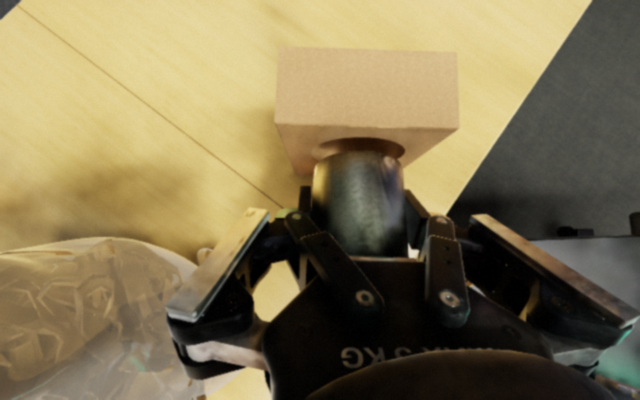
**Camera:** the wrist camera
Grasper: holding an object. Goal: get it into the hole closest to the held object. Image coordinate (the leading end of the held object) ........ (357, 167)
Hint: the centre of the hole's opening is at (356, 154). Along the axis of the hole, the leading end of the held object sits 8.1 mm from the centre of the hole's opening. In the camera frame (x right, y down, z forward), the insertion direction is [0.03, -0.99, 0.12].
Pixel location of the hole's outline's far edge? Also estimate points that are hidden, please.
(356, 166)
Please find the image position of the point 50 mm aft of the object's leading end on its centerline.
(356, 244)
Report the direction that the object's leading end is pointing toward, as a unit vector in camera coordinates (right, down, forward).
[0.05, -0.97, 0.24]
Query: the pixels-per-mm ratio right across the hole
1.6
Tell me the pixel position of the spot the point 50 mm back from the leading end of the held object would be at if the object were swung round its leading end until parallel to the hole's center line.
(356, 244)
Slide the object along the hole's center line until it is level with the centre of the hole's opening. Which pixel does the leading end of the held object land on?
(357, 155)
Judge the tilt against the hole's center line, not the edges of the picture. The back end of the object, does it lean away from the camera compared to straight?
No
